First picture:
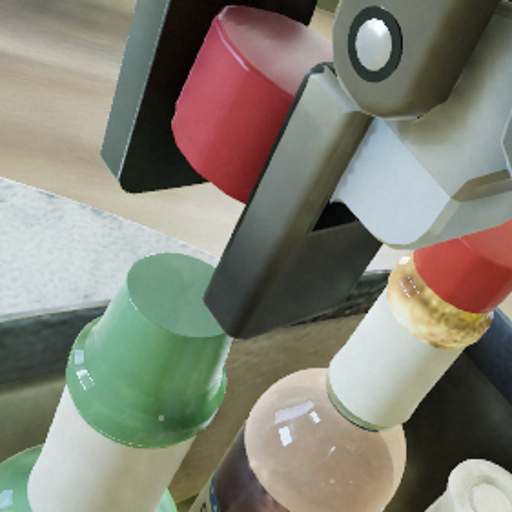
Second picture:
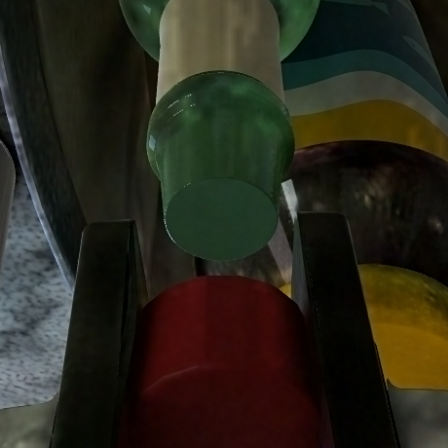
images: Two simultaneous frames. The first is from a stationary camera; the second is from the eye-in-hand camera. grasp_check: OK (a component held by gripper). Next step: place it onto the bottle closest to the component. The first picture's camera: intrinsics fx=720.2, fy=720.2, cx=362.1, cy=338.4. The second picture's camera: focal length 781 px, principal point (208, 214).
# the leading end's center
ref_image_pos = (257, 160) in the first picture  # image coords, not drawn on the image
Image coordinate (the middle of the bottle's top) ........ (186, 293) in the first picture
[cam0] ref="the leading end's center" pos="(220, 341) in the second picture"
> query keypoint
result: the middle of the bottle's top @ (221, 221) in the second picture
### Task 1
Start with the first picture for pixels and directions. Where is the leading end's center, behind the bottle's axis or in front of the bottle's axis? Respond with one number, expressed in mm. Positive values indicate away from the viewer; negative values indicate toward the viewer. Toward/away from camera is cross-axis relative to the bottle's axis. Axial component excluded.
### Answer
1.4

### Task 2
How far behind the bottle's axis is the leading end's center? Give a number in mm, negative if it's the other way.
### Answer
1.4
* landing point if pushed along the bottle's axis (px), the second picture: (221, 212)
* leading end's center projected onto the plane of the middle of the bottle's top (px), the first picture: (196, 291)
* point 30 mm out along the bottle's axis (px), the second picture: (220, 381)
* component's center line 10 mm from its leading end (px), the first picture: (293, 96)

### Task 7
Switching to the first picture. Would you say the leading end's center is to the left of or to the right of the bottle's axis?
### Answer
right

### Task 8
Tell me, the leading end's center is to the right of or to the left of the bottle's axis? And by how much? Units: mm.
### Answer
right, 1.3 mm
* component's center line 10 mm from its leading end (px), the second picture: (222, 403)
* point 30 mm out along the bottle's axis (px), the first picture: (259, 129)

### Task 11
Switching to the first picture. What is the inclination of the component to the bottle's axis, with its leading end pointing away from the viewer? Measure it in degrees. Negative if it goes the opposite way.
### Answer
-2.4

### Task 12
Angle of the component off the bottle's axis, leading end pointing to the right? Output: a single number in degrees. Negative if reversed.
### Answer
-3.8

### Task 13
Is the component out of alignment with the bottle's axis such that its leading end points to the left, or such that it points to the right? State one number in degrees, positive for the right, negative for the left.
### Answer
-3.8
